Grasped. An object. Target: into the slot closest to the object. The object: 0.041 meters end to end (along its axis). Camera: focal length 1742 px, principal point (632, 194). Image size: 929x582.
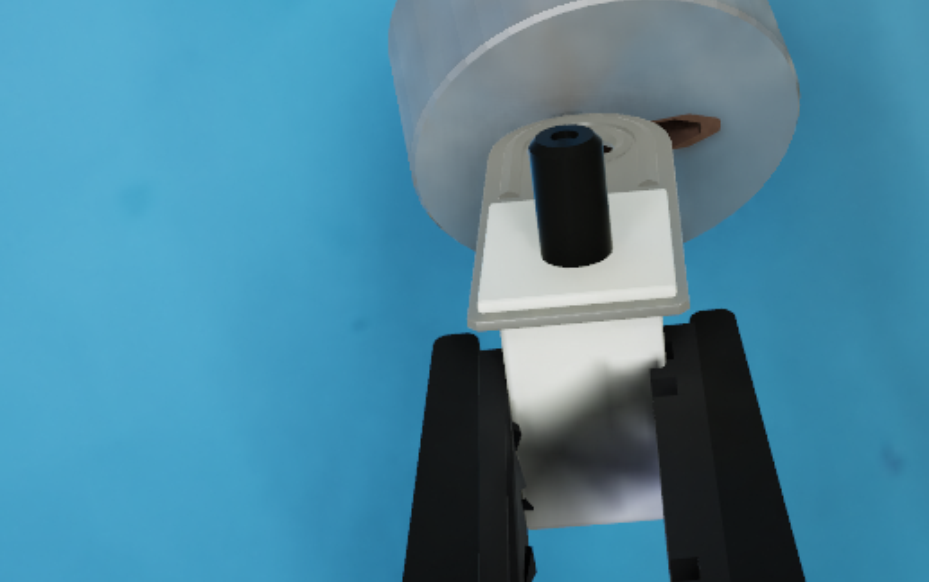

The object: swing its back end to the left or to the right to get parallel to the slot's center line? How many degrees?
right, 6°
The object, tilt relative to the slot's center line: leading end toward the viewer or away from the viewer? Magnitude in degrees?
away, 27°
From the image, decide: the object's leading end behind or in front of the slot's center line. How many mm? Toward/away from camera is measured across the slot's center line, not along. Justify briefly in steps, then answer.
Leading end at (580, 118), slot at (609, 145)
Gap along the axis ≈ 0.6 mm
Pushed straight in, it lands at (579, 113)
Its miss has a component of 38.6 px toward the viewer
Scale that way ≈ 6.76 px/mm
Offset = 38.6 / 6.76 = 5.7 mm
Answer: in front, 5.7 mm
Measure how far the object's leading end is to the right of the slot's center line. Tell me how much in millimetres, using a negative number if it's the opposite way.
-2.0
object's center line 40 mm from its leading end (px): (577, 313)
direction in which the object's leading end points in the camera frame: [-0.02, -0.41, 0.91]
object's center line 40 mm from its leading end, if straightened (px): (678, 464)
